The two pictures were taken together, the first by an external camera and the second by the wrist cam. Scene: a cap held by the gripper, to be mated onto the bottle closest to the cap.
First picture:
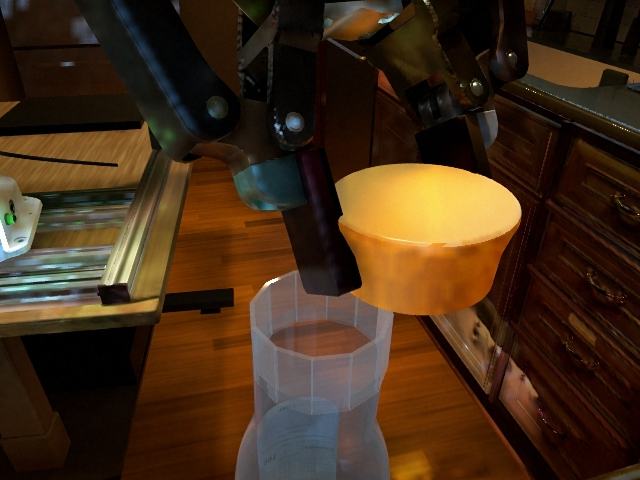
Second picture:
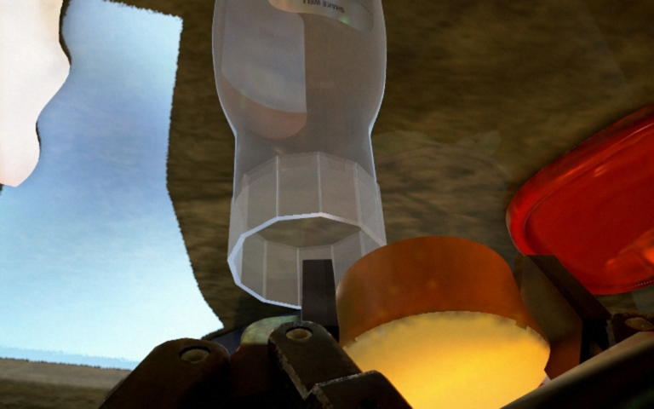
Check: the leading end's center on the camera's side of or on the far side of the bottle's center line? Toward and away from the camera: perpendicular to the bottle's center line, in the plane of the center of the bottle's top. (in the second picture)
Far side
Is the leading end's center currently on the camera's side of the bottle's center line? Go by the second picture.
No
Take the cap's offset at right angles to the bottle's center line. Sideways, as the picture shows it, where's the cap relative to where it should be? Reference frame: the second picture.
Too far right
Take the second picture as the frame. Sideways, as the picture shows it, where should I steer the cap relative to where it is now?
Further left
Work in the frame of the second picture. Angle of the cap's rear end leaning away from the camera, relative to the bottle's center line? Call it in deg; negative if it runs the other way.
-3
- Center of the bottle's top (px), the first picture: (320, 307)
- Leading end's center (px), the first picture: (413, 269)
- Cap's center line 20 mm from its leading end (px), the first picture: (418, 208)
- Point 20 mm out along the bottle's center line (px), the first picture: (321, 248)
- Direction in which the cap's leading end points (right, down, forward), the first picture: [0.02, 0.87, 0.49]
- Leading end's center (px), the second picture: (423, 293)
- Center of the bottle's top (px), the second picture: (309, 264)
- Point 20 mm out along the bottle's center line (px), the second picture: (311, 333)
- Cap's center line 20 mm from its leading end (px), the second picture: (435, 363)
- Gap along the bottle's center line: 6 mm
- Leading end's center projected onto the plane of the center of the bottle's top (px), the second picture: (420, 273)
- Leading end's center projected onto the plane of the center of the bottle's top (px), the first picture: (411, 286)
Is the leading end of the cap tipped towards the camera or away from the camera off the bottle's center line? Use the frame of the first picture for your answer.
Towards
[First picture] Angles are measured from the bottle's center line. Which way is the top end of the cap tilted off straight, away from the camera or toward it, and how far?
Away from the camera, 2 degrees
